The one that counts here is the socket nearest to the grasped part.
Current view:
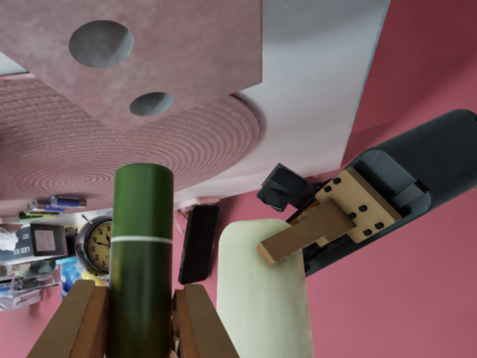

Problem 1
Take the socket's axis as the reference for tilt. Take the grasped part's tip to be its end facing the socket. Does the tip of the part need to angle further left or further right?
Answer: Further left
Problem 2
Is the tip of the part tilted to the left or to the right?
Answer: The tip is tilted to the right.
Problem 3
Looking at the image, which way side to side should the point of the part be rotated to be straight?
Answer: Left
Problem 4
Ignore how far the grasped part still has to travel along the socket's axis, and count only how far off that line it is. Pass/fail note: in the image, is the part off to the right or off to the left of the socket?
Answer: Off to the right
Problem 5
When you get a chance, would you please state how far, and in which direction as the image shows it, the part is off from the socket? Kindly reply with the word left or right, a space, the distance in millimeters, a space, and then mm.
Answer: right 5.3 mm
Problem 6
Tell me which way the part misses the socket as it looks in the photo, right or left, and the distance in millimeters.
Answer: Right, 5.3 millimeters
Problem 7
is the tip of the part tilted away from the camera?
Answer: yes
